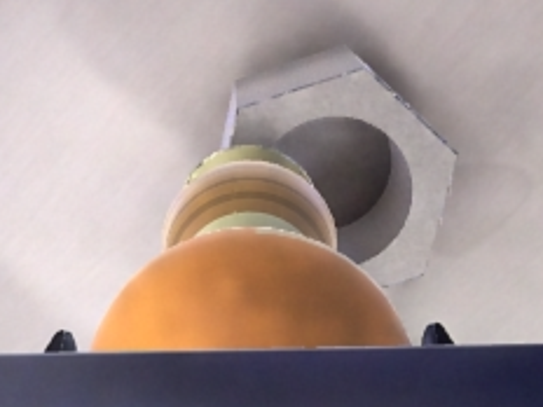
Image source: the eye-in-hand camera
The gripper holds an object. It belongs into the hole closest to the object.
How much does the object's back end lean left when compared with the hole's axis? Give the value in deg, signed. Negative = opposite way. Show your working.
Leading end at (248, 213)
50 mm back along its center line: (249, 301)
If it were straight, that would be at (255, 297)
The difference has a component of 6.2 px left
At about 6.02 px/mm, that's 6.2 / 6.02 = 1.0 mm
Its back end leans asin(1.0 / 50) = 1° that way, so its leading end points right
=> 1

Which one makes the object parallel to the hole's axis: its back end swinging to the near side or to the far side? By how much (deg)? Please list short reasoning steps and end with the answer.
If it were straight, the object would be seen about 16° from end-on
It's seen about 17° from end-on
Its back end leans 17 - 16 = 1° to the far side, so its leading end points to the near side
=> 1° to the near side

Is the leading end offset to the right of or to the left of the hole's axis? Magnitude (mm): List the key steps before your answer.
Leading end at (248, 213), hole at (333, 194)
Gap along the axis ≈ 6.4 mm
Pushed straight in, it lands at (247, 205)
Its miss has a component of 85.8 px left
Scale that way ≈ 4.57 px/mm
Offset = 85.8 / 4.57 = 18.8 mm
=> 18.8 mm left

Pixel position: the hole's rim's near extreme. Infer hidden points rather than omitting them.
(316, 118)

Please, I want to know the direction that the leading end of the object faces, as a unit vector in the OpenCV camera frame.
[0.00, -0.33, 0.94]
